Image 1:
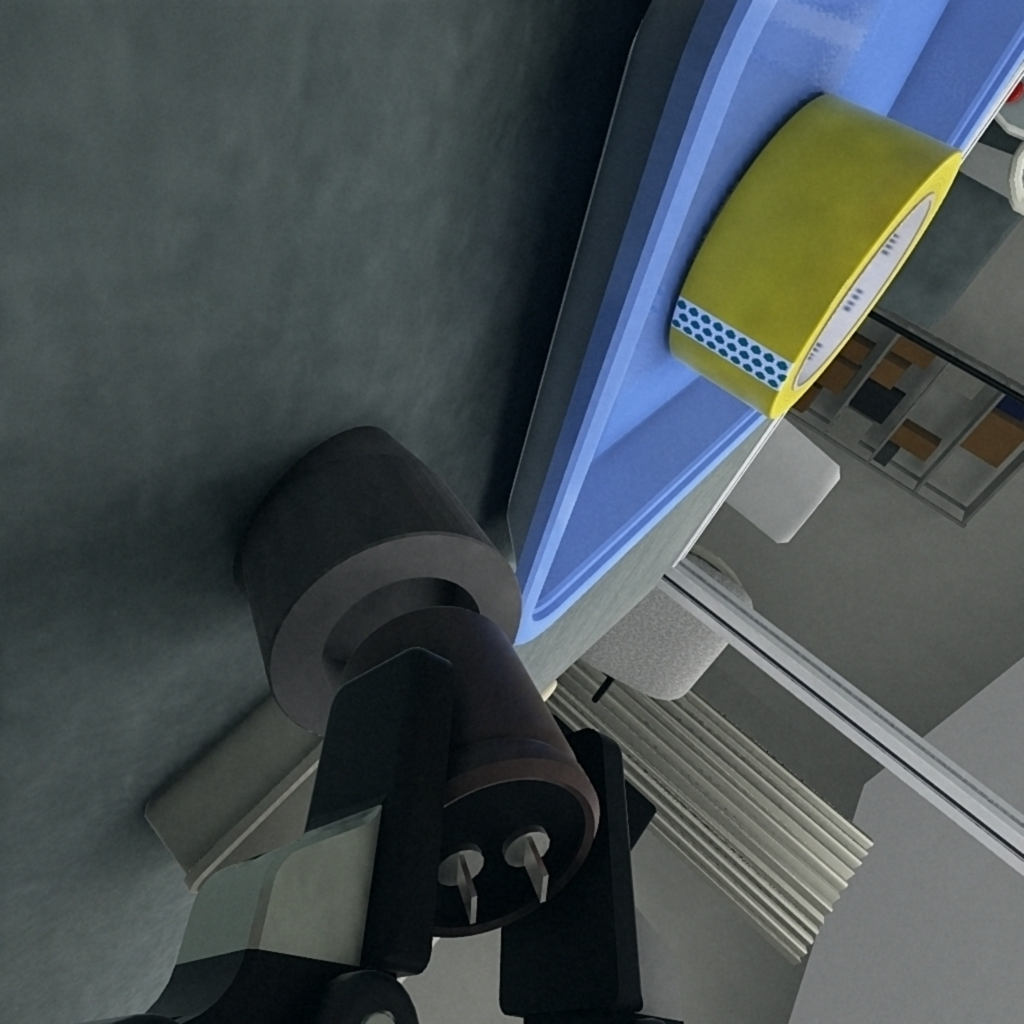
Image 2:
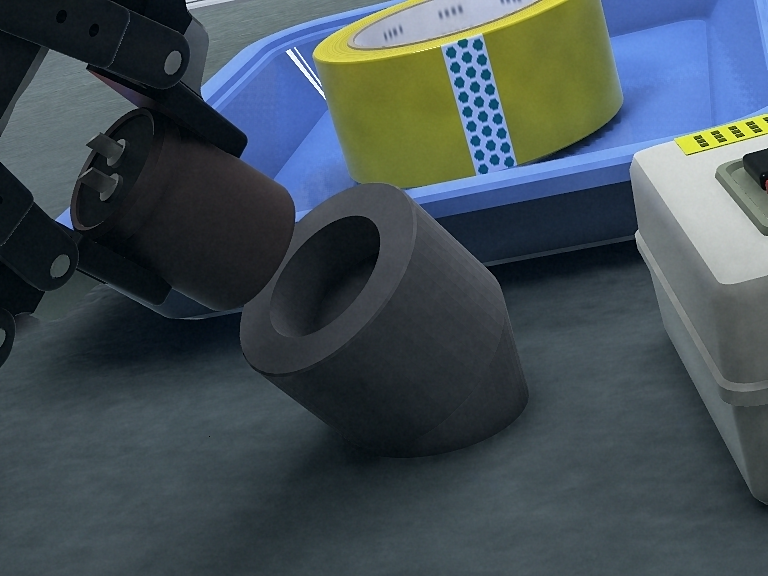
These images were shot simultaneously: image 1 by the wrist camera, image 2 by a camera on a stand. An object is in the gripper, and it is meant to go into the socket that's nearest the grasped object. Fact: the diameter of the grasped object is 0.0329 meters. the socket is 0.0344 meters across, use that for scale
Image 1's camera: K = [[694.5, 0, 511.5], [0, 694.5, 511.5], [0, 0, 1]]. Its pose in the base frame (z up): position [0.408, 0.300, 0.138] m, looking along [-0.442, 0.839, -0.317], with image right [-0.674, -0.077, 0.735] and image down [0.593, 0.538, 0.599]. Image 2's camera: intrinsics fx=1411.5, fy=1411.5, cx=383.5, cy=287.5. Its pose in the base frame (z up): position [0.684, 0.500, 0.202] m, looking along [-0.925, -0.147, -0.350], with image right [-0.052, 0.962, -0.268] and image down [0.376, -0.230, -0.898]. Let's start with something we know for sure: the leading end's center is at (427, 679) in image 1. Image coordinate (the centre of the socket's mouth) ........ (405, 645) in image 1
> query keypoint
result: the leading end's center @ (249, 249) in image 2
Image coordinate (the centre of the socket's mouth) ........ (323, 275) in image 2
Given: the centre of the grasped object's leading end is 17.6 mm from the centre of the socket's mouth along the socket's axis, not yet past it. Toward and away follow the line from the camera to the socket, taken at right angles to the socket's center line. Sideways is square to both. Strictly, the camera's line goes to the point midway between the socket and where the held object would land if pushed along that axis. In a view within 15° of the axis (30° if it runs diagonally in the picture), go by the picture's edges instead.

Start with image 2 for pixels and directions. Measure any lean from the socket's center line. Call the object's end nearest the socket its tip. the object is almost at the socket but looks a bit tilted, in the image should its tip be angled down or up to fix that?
its tip should be angled down.

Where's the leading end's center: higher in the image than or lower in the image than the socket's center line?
lower

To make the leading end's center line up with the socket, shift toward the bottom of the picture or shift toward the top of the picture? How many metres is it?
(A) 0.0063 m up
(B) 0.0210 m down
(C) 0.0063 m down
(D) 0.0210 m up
A

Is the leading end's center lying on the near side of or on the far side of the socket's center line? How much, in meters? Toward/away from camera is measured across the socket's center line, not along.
far side, 0.0038 m

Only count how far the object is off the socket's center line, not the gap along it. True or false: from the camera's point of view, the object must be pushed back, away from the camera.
False

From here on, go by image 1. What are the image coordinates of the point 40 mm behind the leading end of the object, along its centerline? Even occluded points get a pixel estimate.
(497, 866)

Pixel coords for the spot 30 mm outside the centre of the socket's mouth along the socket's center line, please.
(458, 754)

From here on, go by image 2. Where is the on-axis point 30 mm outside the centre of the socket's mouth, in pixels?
(236, 201)

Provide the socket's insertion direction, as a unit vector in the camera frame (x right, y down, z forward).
[0.63, 0.55, 0.55]

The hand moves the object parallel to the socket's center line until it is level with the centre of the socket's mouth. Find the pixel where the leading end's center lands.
(300, 290)

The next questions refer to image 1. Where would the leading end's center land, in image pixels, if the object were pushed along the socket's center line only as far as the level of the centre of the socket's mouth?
(398, 620)

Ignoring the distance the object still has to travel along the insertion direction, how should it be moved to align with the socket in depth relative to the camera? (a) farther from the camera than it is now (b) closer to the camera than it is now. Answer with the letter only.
a

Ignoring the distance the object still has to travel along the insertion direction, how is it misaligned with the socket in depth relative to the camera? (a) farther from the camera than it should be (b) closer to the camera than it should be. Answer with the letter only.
b
